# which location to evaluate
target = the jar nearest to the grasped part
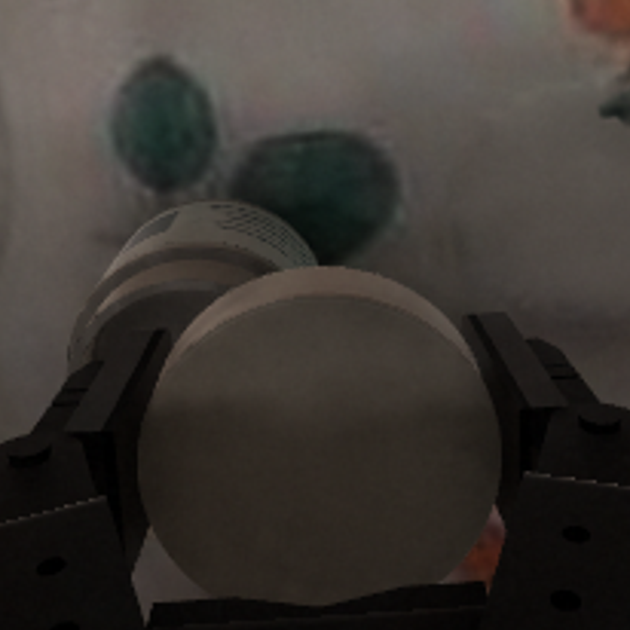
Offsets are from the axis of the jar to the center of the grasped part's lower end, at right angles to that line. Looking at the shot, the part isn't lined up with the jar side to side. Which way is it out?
Right

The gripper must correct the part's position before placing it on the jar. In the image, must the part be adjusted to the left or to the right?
To the left

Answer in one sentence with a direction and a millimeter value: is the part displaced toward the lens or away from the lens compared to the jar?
It is displaced 7.9 mm toward the lens.

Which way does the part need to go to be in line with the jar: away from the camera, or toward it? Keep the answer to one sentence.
It needs to go away from the camera.
